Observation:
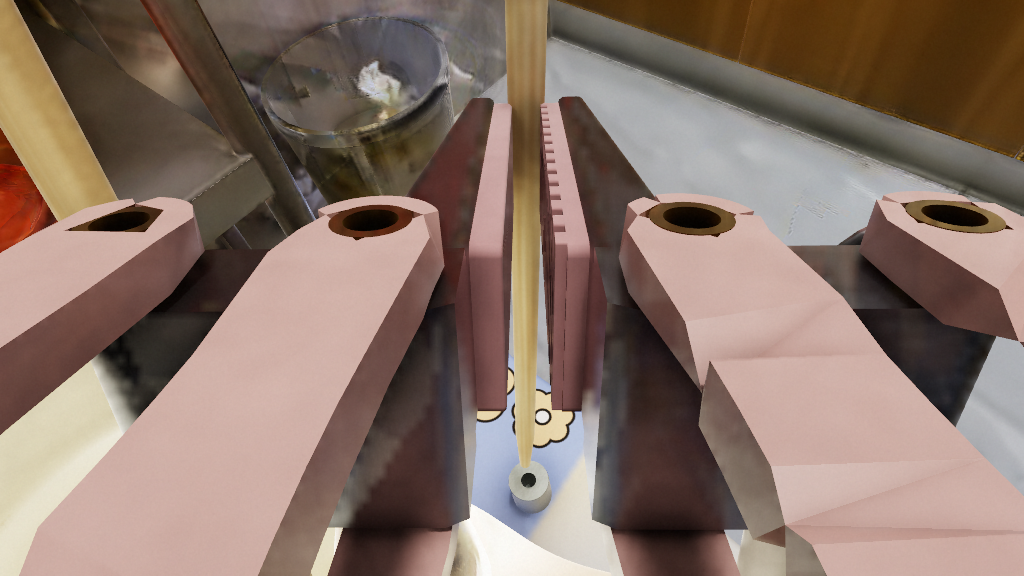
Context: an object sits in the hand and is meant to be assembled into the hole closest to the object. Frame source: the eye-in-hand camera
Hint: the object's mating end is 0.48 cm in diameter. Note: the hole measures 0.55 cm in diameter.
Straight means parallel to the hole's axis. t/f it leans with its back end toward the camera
false
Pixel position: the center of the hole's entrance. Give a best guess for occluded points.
(528, 480)
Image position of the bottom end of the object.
(525, 464)
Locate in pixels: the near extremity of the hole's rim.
(530, 487)
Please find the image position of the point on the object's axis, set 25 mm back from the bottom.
(525, 429)
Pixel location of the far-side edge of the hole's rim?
(526, 472)
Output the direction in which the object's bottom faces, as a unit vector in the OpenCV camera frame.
[0.02, 0.65, 0.76]
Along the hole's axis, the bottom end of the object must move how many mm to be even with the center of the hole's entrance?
14.7 mm
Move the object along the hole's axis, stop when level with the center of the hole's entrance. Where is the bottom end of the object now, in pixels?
(529, 478)
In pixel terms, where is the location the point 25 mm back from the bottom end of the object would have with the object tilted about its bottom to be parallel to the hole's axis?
(517, 436)
